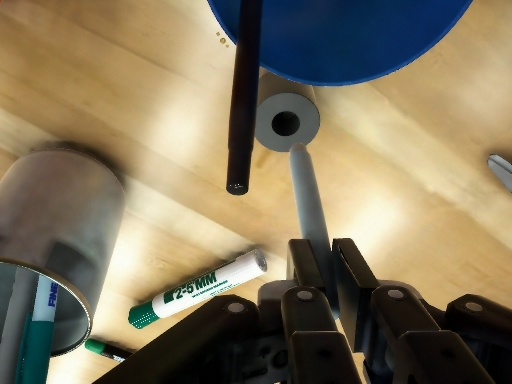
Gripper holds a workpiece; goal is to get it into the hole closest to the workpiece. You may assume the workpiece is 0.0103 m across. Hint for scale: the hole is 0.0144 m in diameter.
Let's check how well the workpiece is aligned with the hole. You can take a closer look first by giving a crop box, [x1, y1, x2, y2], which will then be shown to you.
[230, 90, 350, 210]
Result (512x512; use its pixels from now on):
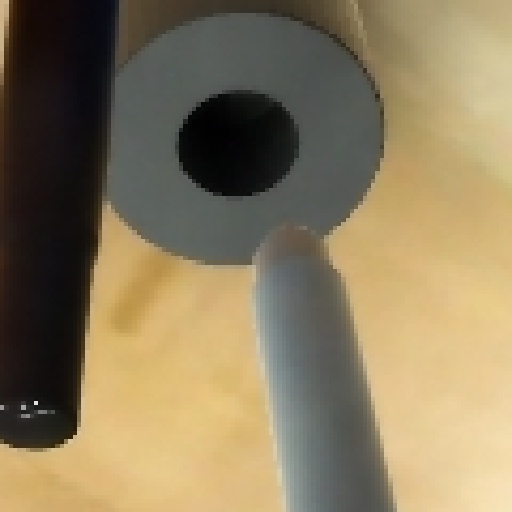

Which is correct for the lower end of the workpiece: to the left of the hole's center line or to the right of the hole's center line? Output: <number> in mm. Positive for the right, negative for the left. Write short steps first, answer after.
Leading end at (285, 224), hole at (238, 145)
Gap along the axis ≈ 15.7 mm
Pushed straight in, it lands at (274, 153)
Its miss has a component of 34.7 px to the right
Scale that way ≈ 8.49 px/mm
Offset = 34.7 / 8.49 = 4.1 mm
Answer: +4.1

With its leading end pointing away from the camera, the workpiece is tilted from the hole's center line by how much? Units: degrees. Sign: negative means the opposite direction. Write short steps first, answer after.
If it were straight, the workpiece would be seen about 33° from end-on
It's seen about 33° from end-on
Its rear end leans 33 - 33 = 0°
Answer: 0

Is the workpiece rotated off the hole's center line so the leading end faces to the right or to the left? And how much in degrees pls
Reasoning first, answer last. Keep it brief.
Leading end at (285, 224)
30 mm back along its center line: (315, 382)
If it were straight, that would be at (309, 384)
The difference has a component of 5.6 px to the right
At about 10.01 px/mm, that's 5.6 / 10.01 = 0.6 mm
Its rear end leans asin(0.6 / 30) = 1° that way, so its leading end points to the left
Answer: Left, 1°

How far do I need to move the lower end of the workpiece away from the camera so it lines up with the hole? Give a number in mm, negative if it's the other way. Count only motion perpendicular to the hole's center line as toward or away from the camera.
-1.8

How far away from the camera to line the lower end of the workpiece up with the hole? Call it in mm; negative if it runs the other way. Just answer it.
-1.8
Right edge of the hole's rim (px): (298, 135)
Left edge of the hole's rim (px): (177, 154)
